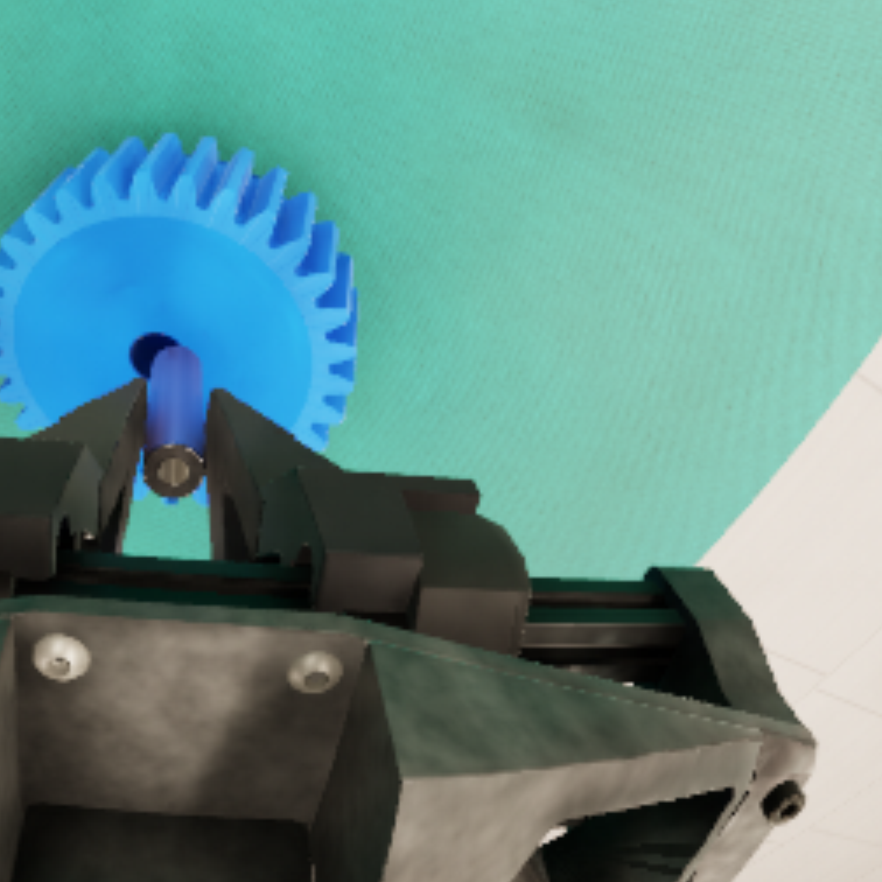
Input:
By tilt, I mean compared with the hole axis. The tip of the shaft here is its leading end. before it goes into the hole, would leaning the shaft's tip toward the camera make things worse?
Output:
no

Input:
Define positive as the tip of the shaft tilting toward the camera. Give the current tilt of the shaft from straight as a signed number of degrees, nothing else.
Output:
-14

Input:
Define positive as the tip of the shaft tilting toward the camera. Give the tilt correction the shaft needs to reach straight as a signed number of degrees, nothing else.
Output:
14

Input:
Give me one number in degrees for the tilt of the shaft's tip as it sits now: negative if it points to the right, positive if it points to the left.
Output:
+7°

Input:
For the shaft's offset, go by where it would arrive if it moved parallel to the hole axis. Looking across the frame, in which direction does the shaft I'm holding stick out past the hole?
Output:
To the right.

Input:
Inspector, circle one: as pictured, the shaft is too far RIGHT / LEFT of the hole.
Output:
Right
